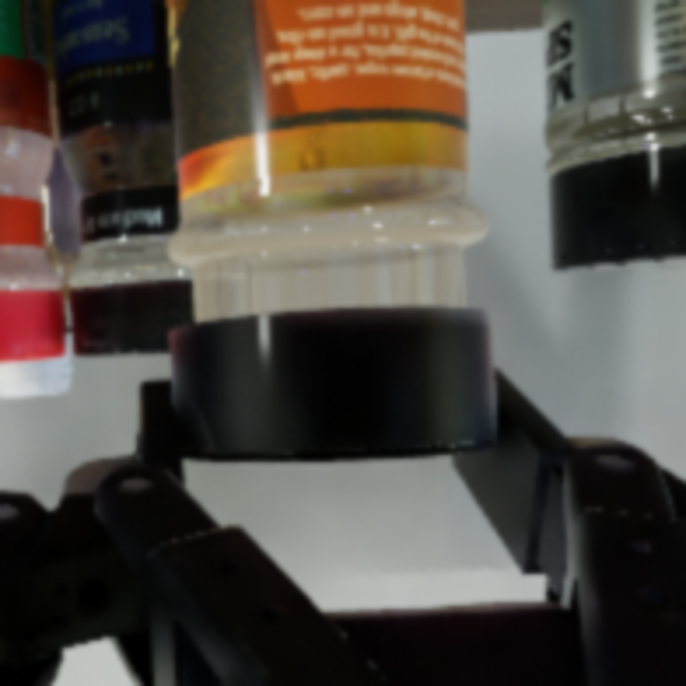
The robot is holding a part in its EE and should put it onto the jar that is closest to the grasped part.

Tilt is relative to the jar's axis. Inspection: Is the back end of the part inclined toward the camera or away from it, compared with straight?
The back end is inclined 5° toward the camera.
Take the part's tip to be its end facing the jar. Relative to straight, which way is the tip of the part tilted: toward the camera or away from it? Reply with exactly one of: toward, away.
away
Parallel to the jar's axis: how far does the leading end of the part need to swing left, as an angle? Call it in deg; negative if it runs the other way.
0
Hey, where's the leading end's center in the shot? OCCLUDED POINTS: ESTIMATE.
[324, 325]
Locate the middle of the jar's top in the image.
[323, 260]
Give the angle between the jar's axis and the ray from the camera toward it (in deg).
86°
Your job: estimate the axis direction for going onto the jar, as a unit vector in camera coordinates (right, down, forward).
[-0.06, -1.00, -0.06]
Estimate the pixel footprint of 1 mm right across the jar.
5.8
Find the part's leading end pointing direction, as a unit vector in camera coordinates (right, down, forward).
[-0.04, -1.00, 0.03]
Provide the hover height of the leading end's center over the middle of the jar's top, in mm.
11.4 mm
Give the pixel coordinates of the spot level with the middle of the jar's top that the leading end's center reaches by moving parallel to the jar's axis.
[321, 260]
